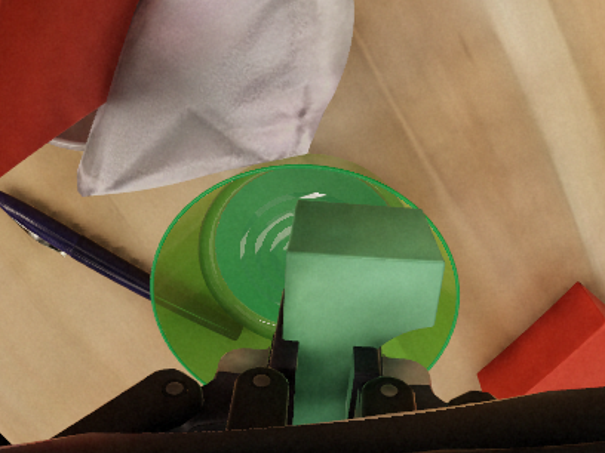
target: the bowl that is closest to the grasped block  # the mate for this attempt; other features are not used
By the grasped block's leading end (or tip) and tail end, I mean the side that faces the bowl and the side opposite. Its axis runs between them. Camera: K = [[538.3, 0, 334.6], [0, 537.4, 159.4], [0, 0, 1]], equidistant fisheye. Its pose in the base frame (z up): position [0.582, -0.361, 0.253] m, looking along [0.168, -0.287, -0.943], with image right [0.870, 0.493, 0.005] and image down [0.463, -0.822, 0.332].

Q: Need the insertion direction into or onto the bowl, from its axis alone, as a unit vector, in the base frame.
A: [0.00, 0.00, -1.00]
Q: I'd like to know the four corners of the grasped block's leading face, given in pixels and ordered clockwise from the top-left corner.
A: [296, 198], [423, 207], [392, 400], [287, 394]
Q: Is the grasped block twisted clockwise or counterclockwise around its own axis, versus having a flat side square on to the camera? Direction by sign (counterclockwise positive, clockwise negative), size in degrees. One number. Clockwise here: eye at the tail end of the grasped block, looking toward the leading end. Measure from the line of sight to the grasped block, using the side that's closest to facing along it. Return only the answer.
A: -7
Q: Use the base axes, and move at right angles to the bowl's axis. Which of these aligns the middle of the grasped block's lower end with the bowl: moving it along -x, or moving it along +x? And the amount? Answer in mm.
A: -x, 5.2 mm
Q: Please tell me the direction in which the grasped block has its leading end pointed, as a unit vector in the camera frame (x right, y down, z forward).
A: [0.00, -0.27, 0.96]
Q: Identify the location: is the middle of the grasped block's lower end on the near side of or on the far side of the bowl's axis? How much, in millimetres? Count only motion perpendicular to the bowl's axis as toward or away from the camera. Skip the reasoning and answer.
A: Near side, 19.0 mm
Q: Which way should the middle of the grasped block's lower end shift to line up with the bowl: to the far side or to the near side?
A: Far side
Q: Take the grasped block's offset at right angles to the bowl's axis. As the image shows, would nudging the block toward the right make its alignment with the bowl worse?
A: Yes
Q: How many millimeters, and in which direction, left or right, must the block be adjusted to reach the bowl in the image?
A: 16.0 mm, left
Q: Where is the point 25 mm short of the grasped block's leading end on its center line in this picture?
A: [351, 357]
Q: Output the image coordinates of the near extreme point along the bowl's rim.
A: [303, 167]
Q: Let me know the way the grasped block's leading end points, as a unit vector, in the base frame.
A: [0.04, -0.06, -1.00]
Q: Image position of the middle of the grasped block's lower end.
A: [349, 311]
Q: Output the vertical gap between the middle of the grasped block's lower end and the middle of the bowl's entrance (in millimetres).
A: 25.0 mm
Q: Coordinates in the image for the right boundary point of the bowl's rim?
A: [455, 313]
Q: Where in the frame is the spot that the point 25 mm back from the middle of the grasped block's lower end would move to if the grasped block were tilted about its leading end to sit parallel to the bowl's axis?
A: [351, 361]
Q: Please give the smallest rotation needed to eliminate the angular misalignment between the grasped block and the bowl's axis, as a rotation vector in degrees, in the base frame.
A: [3, 2, 0]
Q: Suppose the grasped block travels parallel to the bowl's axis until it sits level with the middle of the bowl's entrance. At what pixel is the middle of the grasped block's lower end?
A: [347, 271]
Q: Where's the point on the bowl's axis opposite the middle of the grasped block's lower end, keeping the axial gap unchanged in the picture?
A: [299, 355]
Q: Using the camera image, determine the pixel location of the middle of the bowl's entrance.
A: [303, 312]
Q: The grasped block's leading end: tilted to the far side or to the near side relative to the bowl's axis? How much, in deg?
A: Far side, 4°
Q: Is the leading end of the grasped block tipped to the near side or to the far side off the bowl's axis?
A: Far side
